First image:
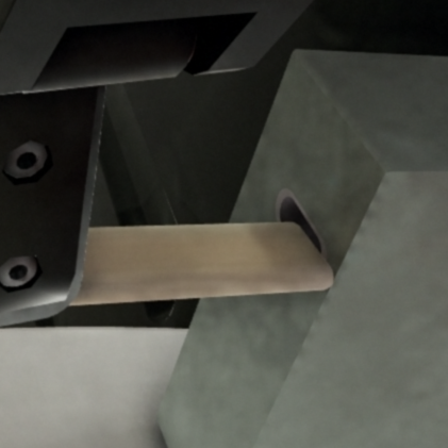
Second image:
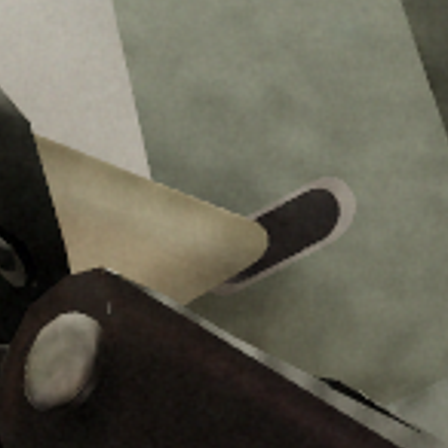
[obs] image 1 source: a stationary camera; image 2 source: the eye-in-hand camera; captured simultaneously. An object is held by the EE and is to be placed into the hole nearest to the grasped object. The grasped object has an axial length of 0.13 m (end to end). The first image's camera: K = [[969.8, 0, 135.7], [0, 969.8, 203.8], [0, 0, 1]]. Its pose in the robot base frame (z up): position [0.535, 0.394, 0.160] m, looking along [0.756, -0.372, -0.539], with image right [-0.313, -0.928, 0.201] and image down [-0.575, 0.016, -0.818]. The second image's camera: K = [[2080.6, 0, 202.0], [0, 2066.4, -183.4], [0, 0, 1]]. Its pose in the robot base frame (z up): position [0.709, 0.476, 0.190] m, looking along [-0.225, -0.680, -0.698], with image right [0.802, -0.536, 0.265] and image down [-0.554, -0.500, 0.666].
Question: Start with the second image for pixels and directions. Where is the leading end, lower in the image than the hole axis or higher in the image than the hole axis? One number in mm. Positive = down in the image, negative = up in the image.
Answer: 5.8
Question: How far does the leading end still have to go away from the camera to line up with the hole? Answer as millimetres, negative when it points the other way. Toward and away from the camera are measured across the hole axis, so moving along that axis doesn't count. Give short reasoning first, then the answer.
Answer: The second image: leading end at (217, 267), hole at (275, 235)
The first image: leading end at (312, 255), hole at (299, 231)
Let g be the gap along the axis, d the offset away from the second image's camera, and s the offset downward in the second image
s ≈ 5.8 mm
In the second image it looks 3.0 mm out along the axis: 0.62 g + 0.78 d - 0.02 s = 3.0
In the first image it looks -1.9 mm out along the axis: 0.85 g + 0.06 d - 0.52 s = -1.9
Solving: g = 1.1 mm, d = 3.1 mm
Answer: -3.1
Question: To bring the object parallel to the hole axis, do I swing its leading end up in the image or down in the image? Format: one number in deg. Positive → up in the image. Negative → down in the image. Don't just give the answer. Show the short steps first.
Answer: Leading end at (217, 267)
20 mm back along its center line: (90, 222)
If it were straight, that would be at (103, 192)
The difference has a component of 31.5 px down in the image
At about 10.86 px/mm, that's 31.5 / 10.86 = 2.9 mm
Its tail end leans asin(2.9 / 20) = 8° that way, so its leading end points up in the image
Answer: -8
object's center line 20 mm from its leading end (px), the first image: (208, 258)
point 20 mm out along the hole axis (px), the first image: (189, 235)
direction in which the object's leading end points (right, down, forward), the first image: [0.86, 0.00, 0.50]
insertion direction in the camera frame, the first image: [0.93, -0.02, 0.37]
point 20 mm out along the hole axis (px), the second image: (165, 158)
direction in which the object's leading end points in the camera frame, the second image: [0.59, 0.37, 0.71]
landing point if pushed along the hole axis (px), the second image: (223, 271)
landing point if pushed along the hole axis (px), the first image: (318, 254)
